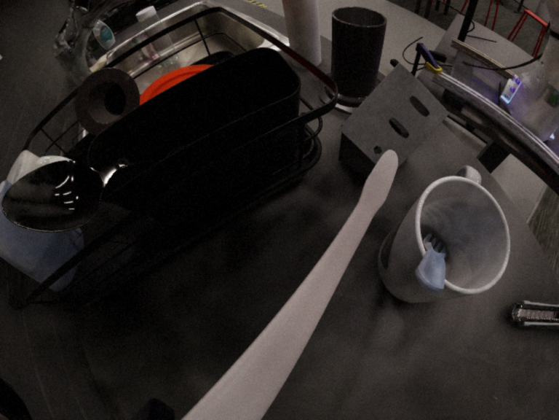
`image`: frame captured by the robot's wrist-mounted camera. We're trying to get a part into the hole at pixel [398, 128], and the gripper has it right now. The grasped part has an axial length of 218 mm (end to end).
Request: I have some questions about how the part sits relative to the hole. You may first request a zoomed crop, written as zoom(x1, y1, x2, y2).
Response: zoom(330, 90, 440, 200)
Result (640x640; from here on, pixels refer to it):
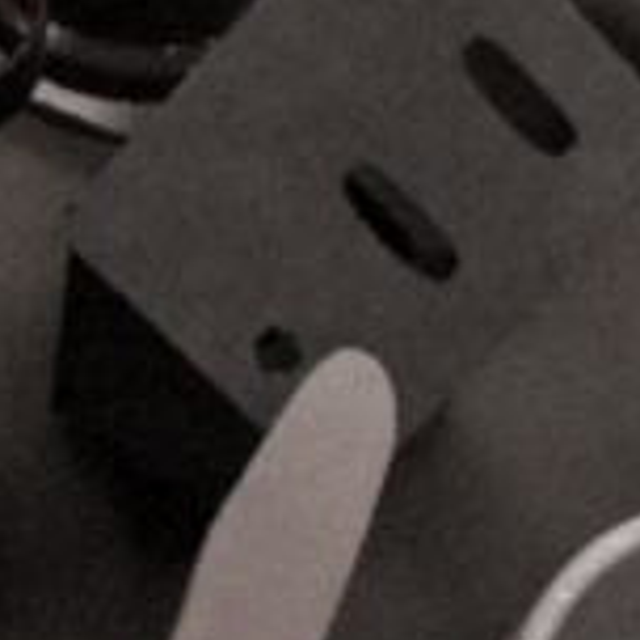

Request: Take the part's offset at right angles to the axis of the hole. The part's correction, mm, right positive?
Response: 4.0 mm

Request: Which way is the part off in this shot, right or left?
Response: It's off to the left.

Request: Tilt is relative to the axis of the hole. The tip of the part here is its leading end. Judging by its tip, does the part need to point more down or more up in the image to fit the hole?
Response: down

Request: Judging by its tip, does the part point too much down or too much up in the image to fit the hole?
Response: up

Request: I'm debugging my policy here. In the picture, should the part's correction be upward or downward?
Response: Upward
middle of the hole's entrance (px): (399, 224)
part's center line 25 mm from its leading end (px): (340, 437)
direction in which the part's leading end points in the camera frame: [0.54, -0.51, 0.67]
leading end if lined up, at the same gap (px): (414, 226)
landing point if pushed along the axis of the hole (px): (361, 355)
